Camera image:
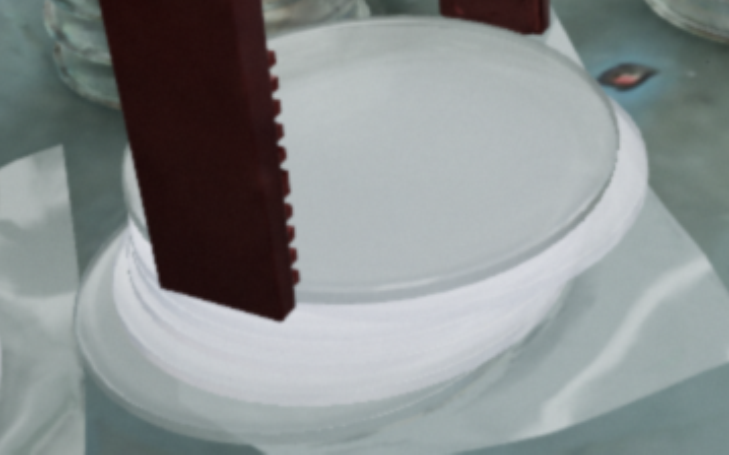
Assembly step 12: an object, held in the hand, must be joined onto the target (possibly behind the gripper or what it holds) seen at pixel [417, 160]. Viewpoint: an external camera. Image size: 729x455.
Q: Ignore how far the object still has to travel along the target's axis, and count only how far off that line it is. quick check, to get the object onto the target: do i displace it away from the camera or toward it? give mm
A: away from the camera, 9.6 mm
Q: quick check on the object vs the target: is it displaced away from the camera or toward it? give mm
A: toward the camera, 9.6 mm
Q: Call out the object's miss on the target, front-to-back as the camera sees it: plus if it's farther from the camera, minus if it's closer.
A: -9.6 mm
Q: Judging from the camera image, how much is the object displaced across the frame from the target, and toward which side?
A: 7.4 mm toward the left
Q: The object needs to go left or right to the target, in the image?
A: Right
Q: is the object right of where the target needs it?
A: no
